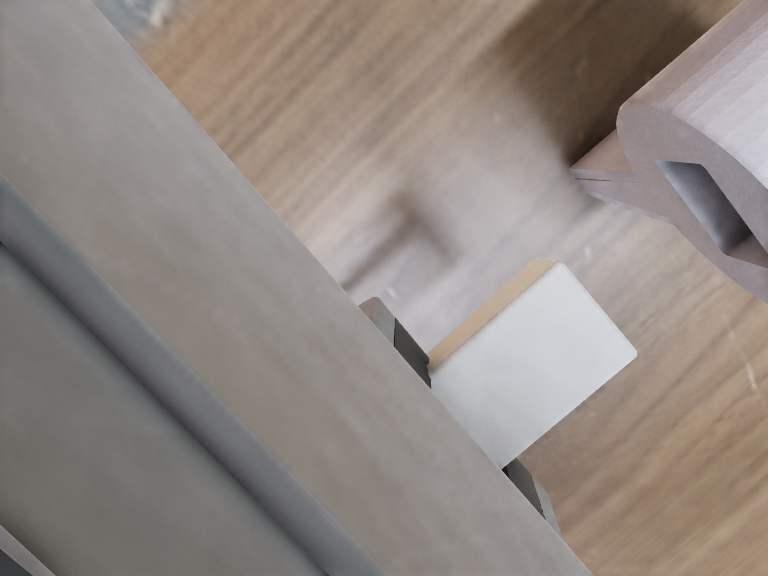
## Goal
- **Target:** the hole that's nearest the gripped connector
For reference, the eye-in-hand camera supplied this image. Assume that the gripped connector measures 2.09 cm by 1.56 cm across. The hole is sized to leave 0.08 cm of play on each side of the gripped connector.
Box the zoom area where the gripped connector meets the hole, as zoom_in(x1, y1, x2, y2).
zoom_in(368, 40, 768, 440)
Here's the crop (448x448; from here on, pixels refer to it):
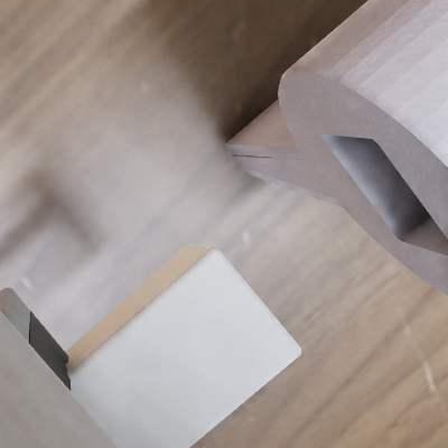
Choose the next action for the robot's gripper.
Tilt the gripped connector's back end 4° farther from the camera, pivoting on its leading end. Twist it 7° clockwise, as seen from its back end. Move the gripped connector 2.3 mm down in the image and 2.3 mm closer to the camera. Then slide it straight in.
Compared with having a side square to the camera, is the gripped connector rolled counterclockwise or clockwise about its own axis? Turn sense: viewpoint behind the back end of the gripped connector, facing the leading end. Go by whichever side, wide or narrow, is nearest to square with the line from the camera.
clockwise
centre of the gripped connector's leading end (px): (244, 293)
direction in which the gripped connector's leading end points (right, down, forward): [0.75, -0.66, -0.02]
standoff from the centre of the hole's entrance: 25.2 mm
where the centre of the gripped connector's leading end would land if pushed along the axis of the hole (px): (373, 186)
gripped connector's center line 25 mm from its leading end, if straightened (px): (120, 395)
